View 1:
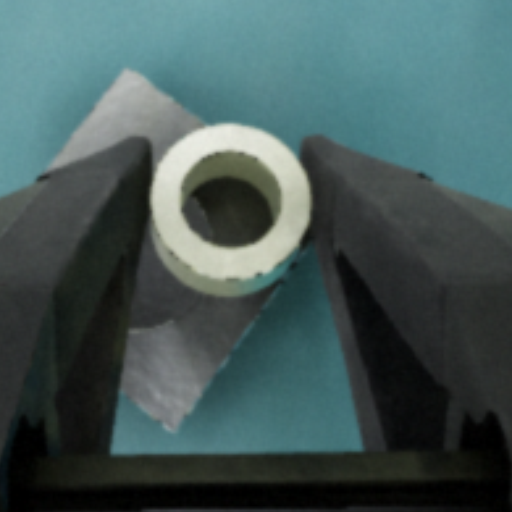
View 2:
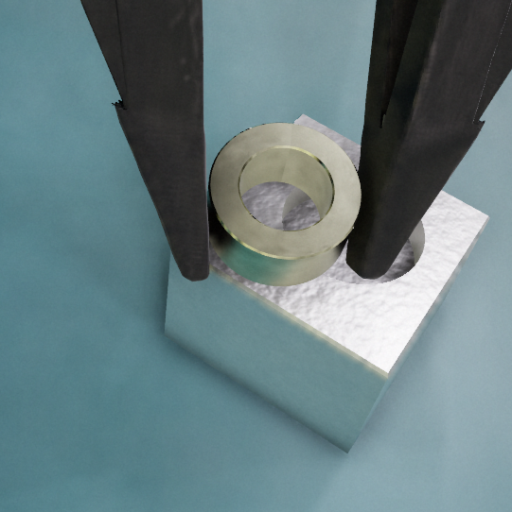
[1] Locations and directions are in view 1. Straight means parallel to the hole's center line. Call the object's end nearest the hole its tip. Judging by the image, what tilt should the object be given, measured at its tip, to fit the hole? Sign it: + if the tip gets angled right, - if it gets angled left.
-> 2°

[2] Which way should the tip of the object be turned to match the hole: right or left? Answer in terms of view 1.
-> Right

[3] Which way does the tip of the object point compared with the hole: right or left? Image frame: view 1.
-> Left

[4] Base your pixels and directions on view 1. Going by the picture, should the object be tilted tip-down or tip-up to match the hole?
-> tip-up

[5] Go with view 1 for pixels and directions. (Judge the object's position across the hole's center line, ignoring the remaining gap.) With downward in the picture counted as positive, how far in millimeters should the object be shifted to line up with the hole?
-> +4.5 mm

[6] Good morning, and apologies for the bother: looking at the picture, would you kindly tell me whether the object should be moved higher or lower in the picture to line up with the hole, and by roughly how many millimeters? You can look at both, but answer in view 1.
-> Lower, by 4.5 mm

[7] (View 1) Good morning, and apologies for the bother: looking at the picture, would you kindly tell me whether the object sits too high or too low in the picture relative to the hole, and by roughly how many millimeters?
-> Too high, by 4.5 mm

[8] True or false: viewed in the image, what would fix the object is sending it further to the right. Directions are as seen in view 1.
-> False

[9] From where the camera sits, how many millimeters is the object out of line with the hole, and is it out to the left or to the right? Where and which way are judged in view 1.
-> 15.8 mm, to the right
